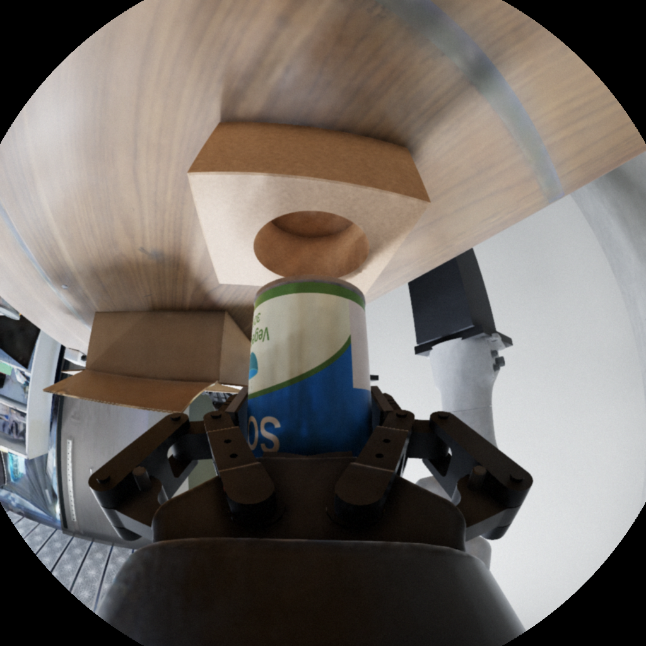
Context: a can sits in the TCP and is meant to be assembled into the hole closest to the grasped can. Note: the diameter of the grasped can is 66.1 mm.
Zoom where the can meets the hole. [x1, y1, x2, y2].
[80, 80, 440, 440]
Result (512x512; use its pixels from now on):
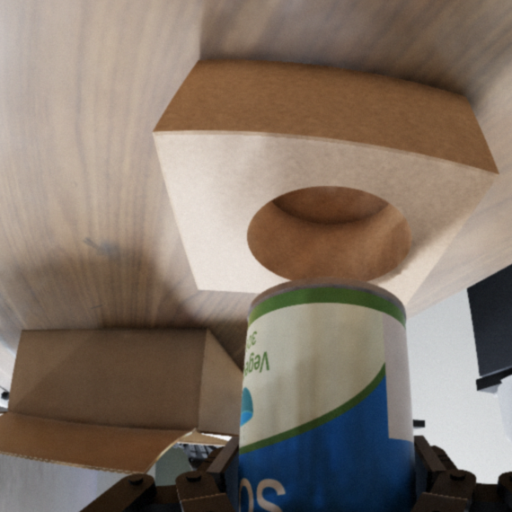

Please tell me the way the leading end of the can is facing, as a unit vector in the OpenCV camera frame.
[-0.01, -0.93, 0.37]

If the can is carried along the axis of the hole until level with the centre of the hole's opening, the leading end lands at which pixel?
x=328, y=269

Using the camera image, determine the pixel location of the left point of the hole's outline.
x=248, y=244

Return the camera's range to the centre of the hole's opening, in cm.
15.0 cm

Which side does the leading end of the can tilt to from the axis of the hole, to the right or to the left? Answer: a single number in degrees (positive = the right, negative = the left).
-1

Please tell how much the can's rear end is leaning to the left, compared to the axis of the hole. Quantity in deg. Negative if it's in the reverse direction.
-1

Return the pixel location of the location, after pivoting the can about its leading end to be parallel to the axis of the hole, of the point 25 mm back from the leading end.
x=325, y=376

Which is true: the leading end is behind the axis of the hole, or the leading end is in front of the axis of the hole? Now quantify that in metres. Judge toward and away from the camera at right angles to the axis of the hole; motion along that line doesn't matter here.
behind, 0.018 m

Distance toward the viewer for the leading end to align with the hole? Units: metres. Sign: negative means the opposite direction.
0.018

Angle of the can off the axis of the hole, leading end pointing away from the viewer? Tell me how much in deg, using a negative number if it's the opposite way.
1

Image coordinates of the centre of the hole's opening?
x=329, y=245

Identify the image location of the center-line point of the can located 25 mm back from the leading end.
x=326, y=376
